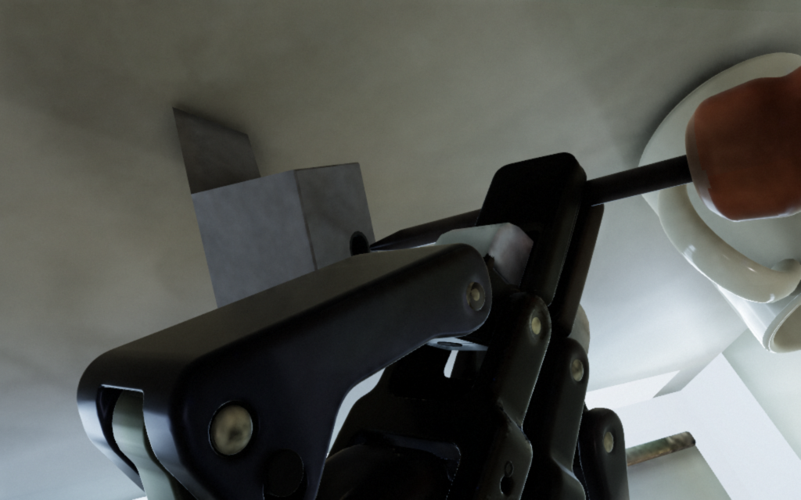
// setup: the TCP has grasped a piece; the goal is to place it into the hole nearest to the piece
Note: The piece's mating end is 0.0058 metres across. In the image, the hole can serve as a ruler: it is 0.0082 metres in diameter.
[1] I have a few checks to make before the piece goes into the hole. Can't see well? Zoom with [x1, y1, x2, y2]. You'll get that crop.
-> [320, 160, 470, 310]
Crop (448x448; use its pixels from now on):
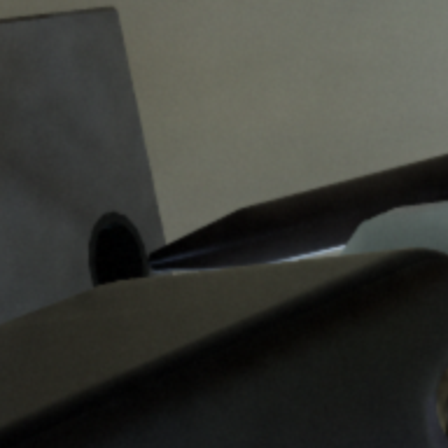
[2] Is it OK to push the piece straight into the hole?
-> No. Swing the piece's back end 4° toward the bottom of the picture and 8° away from the viewer, pivoting on its leading end. Shift the piece 4 mm toward the viewer. Then slide it straight in.
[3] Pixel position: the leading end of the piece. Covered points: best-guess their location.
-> [154, 262]
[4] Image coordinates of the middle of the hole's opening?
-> [119, 265]
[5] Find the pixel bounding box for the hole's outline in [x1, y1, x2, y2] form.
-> [94, 222, 143, 308]
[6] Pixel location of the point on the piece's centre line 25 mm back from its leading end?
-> [369, 207]
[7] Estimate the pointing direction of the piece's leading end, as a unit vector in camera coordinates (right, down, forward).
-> [-0.78, 0.19, 0.60]
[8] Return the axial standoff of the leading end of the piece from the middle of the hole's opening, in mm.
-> 2 mm
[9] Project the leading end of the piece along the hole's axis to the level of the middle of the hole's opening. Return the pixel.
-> [141, 264]
